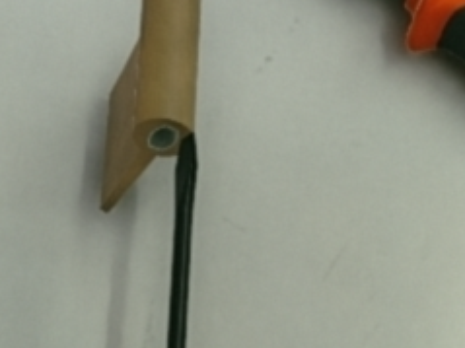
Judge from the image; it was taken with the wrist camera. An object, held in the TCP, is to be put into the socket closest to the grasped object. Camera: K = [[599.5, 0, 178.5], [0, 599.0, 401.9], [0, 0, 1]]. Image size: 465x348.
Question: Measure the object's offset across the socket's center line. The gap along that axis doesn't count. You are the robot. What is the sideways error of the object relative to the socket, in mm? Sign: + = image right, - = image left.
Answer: +6.3 mm
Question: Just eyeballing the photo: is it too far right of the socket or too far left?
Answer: It's too far right.
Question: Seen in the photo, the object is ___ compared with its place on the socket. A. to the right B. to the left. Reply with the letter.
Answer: A
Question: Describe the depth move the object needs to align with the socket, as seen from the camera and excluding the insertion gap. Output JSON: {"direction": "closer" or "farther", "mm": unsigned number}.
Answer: {"direction": "farther", "mm": 3.9}
